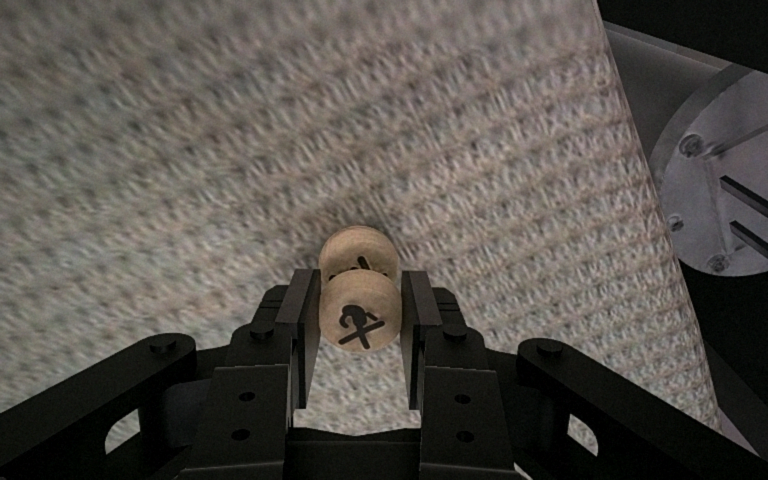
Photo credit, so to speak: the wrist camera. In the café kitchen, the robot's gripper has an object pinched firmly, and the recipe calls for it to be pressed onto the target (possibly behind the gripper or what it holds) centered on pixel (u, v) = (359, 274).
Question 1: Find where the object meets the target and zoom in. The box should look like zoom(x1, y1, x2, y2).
zoom(290, 200, 450, 360)
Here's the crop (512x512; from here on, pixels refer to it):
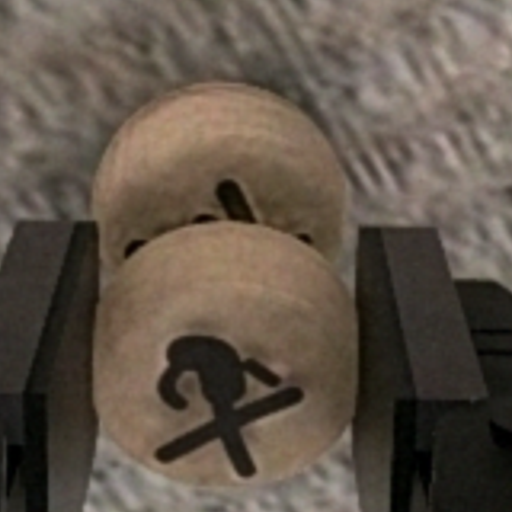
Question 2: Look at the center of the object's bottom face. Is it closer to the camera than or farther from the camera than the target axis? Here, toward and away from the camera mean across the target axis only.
farther
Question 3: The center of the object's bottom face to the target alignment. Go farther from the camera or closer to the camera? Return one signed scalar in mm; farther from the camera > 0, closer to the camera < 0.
-3.4
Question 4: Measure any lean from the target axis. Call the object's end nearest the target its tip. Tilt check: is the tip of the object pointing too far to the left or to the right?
right
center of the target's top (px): (223,239)
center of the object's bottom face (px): (227,319)
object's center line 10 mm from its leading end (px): (225,390)
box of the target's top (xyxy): [100, 132, 344, 338]
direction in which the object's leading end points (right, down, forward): [-0.02, -0.54, 0.84]
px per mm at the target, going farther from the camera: 8.7
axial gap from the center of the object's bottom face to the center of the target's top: 8.3 mm
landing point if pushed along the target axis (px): (222,269)
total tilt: 6°
